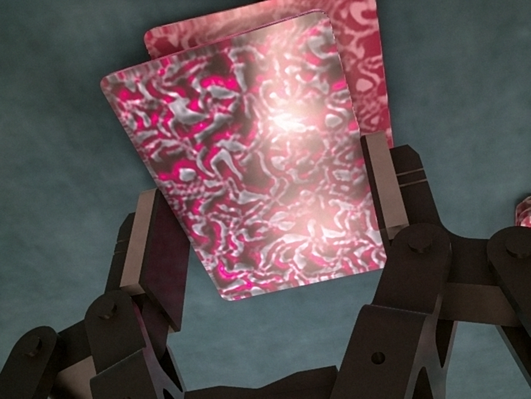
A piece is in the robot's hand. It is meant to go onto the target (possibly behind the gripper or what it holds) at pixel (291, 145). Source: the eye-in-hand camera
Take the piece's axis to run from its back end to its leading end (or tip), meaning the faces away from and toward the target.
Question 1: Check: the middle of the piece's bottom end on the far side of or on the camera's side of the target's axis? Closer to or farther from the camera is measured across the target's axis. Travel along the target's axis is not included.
far side
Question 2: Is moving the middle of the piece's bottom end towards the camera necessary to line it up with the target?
yes
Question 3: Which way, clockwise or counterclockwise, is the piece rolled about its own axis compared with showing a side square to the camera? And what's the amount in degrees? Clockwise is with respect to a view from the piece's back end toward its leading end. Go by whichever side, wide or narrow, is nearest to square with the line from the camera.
counterclockwise, 18°
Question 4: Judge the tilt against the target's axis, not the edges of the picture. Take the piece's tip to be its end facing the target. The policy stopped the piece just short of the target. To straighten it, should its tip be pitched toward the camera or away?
Its tip should be pitched toward the camera.
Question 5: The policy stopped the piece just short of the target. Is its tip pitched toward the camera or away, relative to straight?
Its tip is pitched away from the camera.
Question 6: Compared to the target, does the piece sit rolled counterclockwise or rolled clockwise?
counterclockwise
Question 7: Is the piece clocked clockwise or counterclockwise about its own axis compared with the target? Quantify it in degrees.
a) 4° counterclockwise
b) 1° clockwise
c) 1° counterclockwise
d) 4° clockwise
a
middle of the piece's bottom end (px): x=266, y=179
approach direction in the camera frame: [-0.02, -0.70, 0.72]
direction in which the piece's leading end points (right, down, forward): [-0.01, -0.66, 0.75]
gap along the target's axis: 9.8 mm
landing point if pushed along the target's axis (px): x=266, y=157
